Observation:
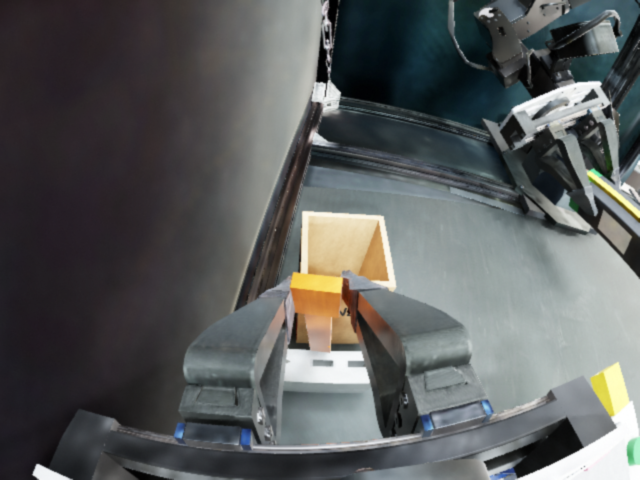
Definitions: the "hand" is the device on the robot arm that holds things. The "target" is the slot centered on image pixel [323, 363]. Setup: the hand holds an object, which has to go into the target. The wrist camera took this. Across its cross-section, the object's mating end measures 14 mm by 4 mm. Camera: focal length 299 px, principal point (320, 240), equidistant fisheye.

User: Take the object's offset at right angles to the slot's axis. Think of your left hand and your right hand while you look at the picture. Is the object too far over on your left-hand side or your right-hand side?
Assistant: It's too far over on the left-hand side.
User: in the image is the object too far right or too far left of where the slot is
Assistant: too far left
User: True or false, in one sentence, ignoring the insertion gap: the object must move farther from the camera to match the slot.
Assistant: False, it must not move farther from the camera.
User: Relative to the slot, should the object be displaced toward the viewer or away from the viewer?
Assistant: Toward the viewer
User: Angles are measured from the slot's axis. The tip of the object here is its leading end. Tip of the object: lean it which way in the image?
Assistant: Left
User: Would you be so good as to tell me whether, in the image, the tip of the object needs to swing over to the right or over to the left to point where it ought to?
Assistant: It needs to swing 6° over to the left.
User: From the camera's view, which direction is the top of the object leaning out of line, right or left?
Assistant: Left
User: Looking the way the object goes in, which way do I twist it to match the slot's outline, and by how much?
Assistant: Counterclockwise, 7°
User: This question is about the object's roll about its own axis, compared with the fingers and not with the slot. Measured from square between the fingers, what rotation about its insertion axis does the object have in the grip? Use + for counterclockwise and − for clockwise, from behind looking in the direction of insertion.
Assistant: -11°
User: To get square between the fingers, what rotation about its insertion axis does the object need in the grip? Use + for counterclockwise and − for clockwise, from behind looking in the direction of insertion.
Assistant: 11°
